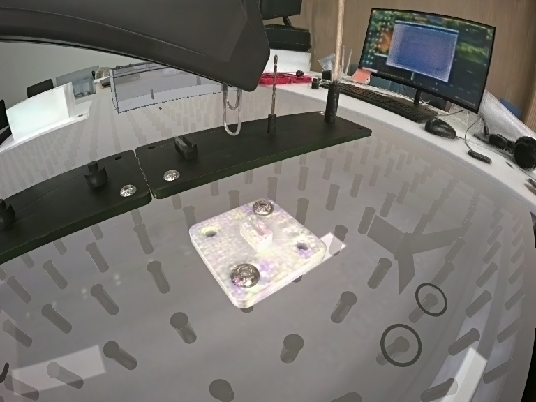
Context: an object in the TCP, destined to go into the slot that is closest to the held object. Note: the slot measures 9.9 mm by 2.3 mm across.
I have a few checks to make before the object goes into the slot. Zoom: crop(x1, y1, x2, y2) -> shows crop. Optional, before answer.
crop(110, 30, 340, 260)
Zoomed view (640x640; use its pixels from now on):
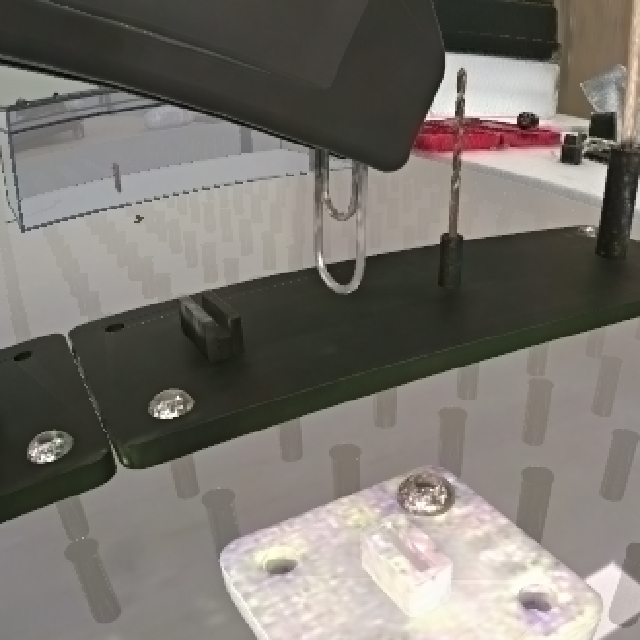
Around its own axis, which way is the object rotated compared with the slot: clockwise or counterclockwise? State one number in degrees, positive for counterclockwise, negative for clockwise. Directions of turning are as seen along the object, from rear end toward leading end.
9
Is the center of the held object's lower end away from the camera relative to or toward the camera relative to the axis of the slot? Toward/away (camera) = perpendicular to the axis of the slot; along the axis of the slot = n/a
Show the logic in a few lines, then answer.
Leading end at [338, 292], slot at [405, 545]
Gap along the axis ≈ 32.2 mm
Pushed straight in, it lands at [347, 529]
Its miss has a component of 16.8 px away from the camera
Scale that way ≈ 5.19 px/mm
Offset = 16.8 / 5.19 = 3.2 mm
Final answer: Away
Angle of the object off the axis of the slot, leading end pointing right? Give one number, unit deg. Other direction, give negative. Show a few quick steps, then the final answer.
Leading end at [338, 292]
10 mm back along its center line: [339, 199]
If it were straight, that would be at [336, 199]
The difference has a component of 2.7 px right
At about 10.23 px/mm, that's 2.7 / 10.23 = 0.3 mm
Its rear end leans asin(0.3 / 10) = 2° that way, so its leading end points left
Final answer: -2
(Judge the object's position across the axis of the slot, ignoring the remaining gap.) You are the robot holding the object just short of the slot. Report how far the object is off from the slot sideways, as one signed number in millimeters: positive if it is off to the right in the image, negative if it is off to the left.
-7.4 mm
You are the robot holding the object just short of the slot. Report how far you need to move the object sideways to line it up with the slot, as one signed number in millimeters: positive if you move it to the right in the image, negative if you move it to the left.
+7.4 mm
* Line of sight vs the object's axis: 70°
